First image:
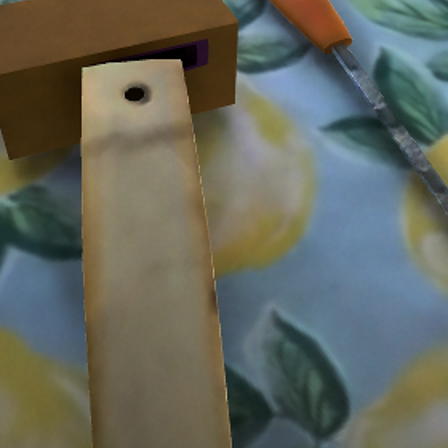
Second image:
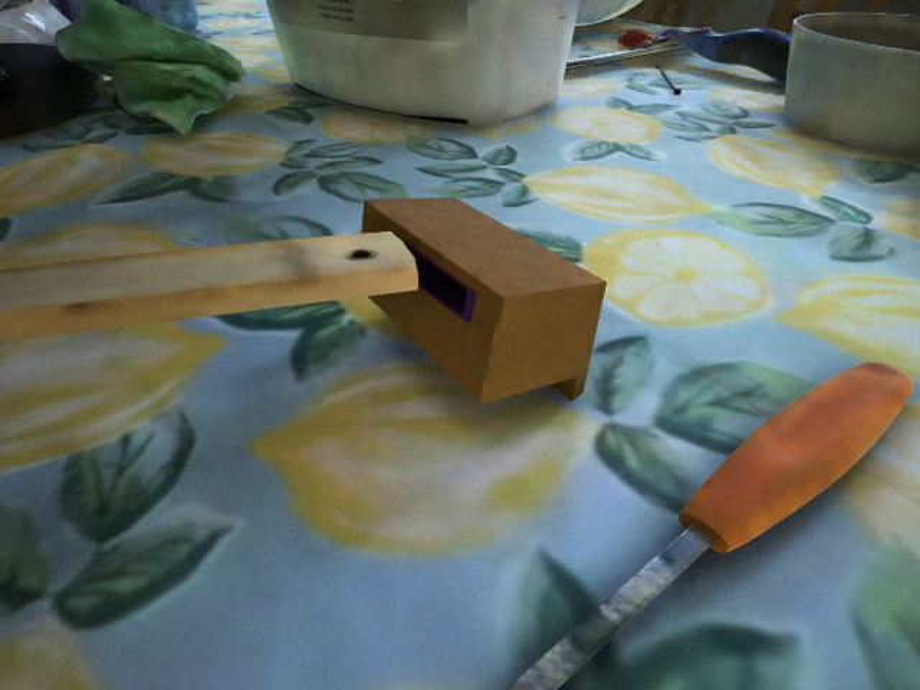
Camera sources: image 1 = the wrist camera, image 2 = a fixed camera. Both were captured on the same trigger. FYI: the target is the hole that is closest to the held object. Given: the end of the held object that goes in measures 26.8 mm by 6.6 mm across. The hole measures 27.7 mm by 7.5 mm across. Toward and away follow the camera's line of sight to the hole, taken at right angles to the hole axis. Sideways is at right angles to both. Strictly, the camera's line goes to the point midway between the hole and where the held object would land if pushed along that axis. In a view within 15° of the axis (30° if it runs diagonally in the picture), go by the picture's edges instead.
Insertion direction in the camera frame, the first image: [-0.36, -0.65, 0.67]
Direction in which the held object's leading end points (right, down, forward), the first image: [-0.12, -0.78, 0.62]
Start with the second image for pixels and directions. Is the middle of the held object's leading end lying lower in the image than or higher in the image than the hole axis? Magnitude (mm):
Higher, 6 mm
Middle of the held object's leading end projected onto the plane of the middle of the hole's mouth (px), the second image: [423, 257]
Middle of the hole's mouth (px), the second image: [434, 281]
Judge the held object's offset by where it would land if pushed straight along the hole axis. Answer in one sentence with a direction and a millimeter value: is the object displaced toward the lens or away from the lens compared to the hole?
It is displaced 4 mm away from the lens.
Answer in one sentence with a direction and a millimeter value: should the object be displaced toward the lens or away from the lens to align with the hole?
It should be displaced 4 mm toward the lens.
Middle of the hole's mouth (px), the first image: [150, 65]
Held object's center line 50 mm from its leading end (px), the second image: [200, 280]
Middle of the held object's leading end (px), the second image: [409, 258]
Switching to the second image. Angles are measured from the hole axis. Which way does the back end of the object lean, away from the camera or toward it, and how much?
Away from the camera, 15.8 degrees.
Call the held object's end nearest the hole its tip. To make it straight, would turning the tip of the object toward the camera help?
No
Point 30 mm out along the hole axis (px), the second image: [325, 294]
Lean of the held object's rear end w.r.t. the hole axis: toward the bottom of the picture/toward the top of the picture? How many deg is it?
Down, 0.4°
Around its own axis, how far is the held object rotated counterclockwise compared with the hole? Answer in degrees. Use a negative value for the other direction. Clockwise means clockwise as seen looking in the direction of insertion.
2.2
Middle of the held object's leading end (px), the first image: [130, 68]
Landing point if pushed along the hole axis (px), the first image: [125, 59]
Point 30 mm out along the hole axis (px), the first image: [189, 131]
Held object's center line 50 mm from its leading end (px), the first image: [145, 223]
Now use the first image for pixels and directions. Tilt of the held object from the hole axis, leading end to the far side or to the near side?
Near side
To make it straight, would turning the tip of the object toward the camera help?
No
